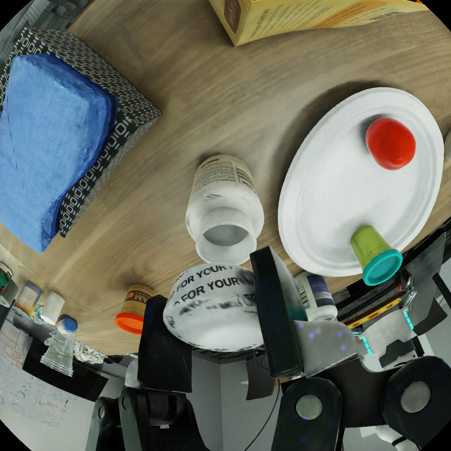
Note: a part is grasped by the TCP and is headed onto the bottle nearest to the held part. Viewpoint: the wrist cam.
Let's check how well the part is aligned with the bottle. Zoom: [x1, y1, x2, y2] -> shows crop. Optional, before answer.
[120, 220, 310, 410]
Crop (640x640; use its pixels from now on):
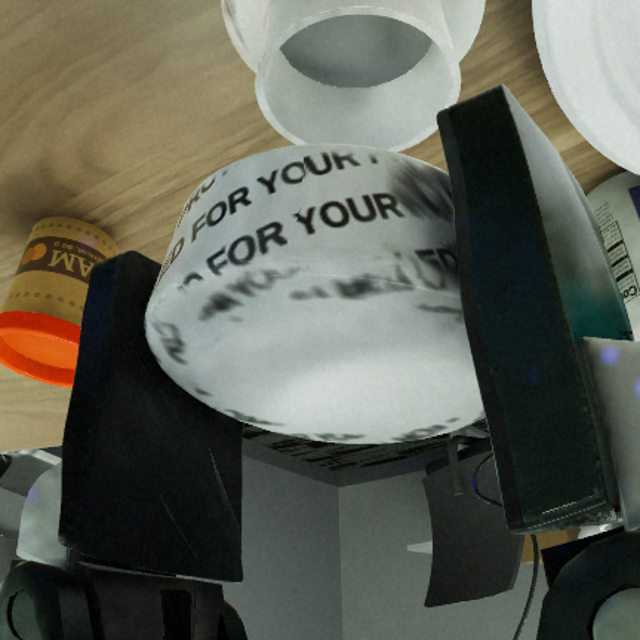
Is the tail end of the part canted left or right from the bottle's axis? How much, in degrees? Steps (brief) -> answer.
Leading end at (346, 253)
10 mm back along its center line: (339, 325)
If it were straight, that would be at (348, 329)
The difference has a component of 8.3 px left
At about 9.38 px/mm, that's 8.3 / 9.38 = 0.9 mm
Its tail end leans asin(0.9 / 10) = 5° that way, so its leading end points right
Answer: Left, 5°
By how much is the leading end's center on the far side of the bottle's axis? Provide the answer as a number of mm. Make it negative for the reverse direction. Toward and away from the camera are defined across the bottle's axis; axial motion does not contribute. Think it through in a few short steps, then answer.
Leading end at (346, 253), bottle at (358, 90)
Gap along the axis ≈ 29.9 mm
Pushed straight on, it lands at (341, 81)
Its miss has a component of 9.8 px toward the camera
Scale that way ≈ 5.0 px/mm
Offset = 9.8 / 5.0 = 2.0 mm
Answer: -2.0
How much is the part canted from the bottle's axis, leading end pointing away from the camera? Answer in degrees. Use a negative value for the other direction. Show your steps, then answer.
Leading end at (346, 253)
10 mm back along its center line: (339, 325)
If it were straight, that would be at (348, 329)
The difference has a component of 4.0 px toward the camera
At about 4.2 px/mm, that's 4.0 / 4.2 = 1.0 mm
Its tail end leans asin(1.0 / 10) = 6° that way, so its leading end points away from the camera
Answer: 6
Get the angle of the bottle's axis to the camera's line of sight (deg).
43°
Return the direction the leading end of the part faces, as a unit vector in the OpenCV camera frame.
[0.06, -0.52, 0.85]
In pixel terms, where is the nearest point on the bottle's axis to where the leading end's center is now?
(368, 261)
